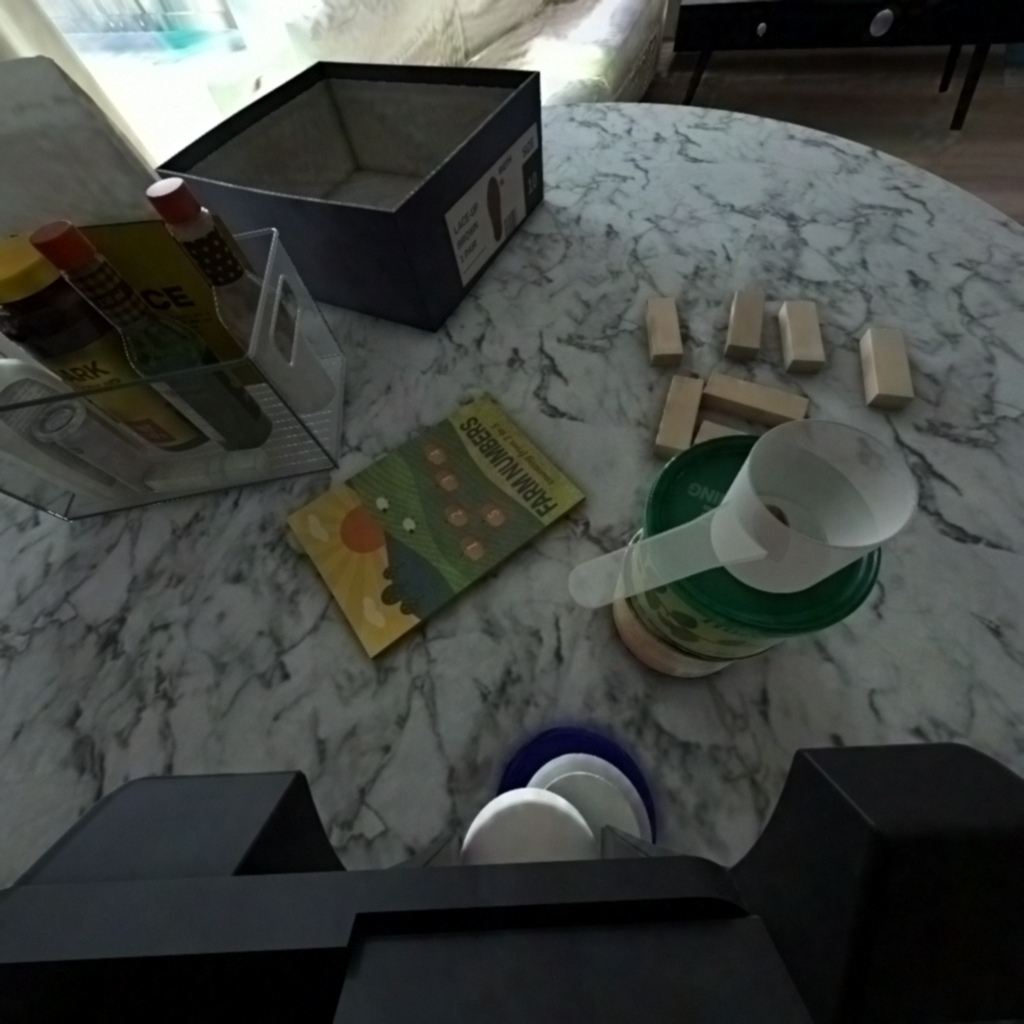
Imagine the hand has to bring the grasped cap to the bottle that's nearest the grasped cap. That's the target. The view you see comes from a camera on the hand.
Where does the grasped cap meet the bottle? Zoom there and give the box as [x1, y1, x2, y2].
[250, 634, 640, 1024]
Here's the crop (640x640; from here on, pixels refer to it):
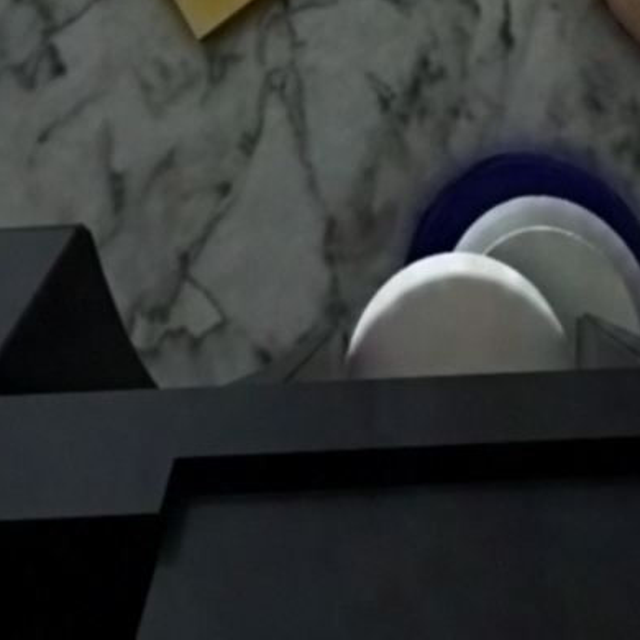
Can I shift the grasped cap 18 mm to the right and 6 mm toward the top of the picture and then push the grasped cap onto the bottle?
Not yet. Tilt the grasped cap's back end 7° to the left and 9° toward the top of the picture, pivoting on its leading end. Then make that move, and slide it straight on.
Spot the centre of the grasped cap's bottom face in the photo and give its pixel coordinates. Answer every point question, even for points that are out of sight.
(459, 387)
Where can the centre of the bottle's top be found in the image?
(548, 336)
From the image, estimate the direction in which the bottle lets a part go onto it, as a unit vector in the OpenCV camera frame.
[0.11, 0.47, 0.87]
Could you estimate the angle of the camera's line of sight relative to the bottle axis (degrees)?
8°
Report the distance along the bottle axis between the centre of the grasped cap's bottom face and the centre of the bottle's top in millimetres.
Hard to tell from nearly end-on: about 7 to 28 mm. A side view would help.
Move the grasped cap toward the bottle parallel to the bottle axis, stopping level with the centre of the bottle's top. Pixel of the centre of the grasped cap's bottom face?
(464, 371)
